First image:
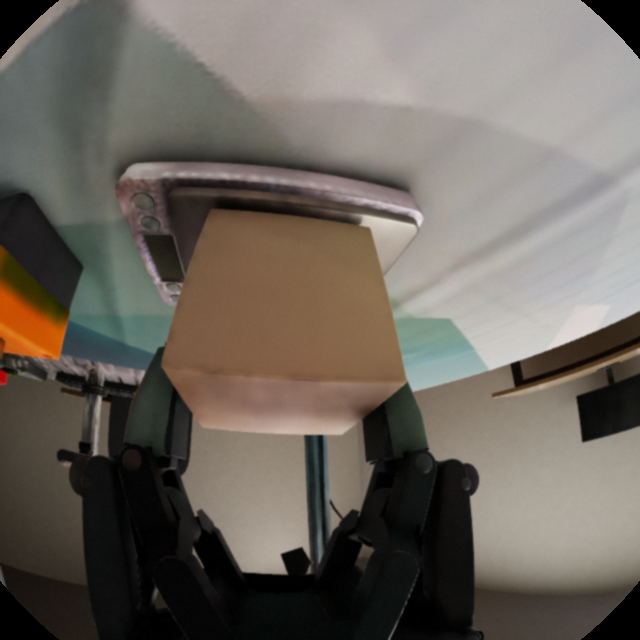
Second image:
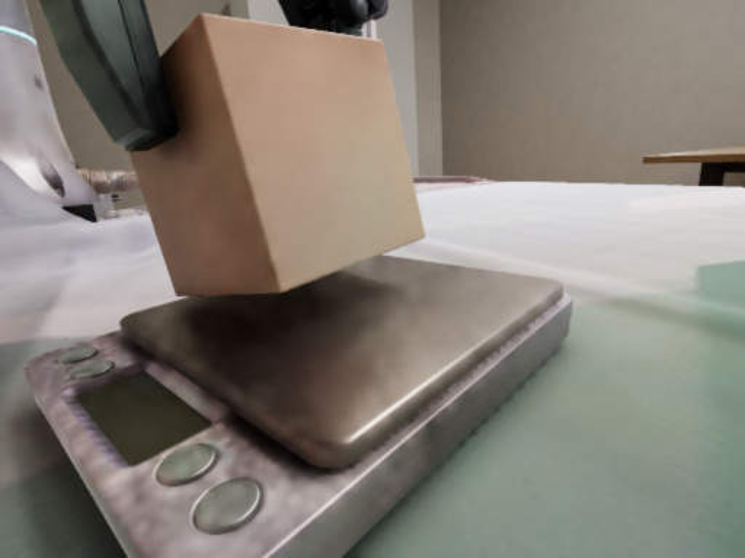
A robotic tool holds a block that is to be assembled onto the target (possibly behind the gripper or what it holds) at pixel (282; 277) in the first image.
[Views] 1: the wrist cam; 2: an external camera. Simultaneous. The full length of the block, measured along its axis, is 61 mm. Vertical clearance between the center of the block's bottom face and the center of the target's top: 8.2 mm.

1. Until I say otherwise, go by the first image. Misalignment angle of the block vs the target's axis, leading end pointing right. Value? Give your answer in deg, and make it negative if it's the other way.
0.8
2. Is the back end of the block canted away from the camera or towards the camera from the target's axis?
towards
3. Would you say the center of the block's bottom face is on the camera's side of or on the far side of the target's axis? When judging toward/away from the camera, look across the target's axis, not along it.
camera's side
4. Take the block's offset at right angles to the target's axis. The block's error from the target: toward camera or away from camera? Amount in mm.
Toward camera, 17.1 mm.
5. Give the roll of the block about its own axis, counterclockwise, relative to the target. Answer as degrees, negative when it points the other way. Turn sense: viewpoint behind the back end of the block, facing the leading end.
1.5
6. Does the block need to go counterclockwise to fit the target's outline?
No
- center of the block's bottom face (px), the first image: (282, 272)
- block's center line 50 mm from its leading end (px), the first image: (279, 383)
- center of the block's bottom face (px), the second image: (301, 267)
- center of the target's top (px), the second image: (343, 298)
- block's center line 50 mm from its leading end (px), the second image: (259, 110)
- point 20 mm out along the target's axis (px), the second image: (337, 234)
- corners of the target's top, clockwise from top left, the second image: (110, 316), (347, 249), (571, 280), (330, 456)
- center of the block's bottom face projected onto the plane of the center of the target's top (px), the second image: (304, 291)
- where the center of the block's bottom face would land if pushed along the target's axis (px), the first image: (283, 256)
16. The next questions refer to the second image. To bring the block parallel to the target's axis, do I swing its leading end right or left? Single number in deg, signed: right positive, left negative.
-8.3
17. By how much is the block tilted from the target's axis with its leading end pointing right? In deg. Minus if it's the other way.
8.3
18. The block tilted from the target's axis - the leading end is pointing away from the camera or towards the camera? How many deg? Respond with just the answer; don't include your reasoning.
towards, 7.1 degrees
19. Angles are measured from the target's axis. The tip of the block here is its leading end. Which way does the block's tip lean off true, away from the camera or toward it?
Toward
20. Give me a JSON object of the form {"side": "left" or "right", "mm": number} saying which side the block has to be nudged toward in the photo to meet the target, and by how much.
{"side": "right", "mm": 12.2}
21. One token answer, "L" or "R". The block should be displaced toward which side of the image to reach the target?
R
